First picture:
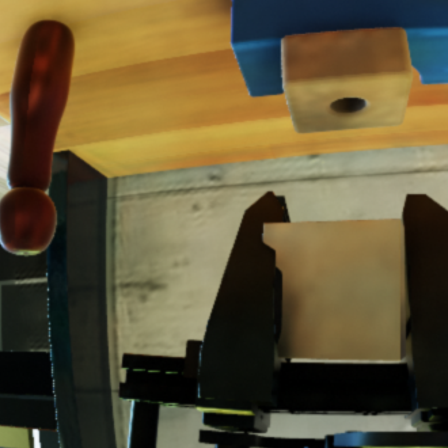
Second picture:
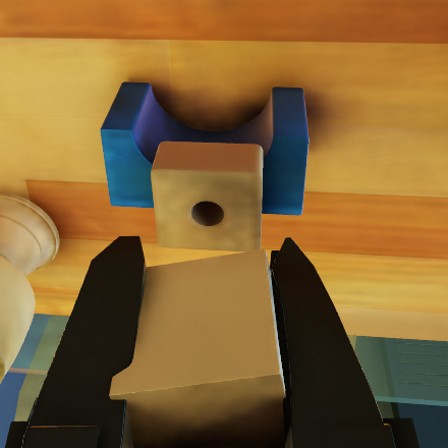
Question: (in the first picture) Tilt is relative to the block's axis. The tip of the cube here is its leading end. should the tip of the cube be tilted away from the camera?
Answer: yes
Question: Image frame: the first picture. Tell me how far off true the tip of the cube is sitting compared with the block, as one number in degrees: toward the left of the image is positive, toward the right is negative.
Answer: -5°
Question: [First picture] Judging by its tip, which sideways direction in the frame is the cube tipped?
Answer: Right
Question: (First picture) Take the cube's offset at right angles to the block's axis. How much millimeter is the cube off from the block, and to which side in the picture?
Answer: 4 mm to the left
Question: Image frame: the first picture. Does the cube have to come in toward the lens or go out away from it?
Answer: in
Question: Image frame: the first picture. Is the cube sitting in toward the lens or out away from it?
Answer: out
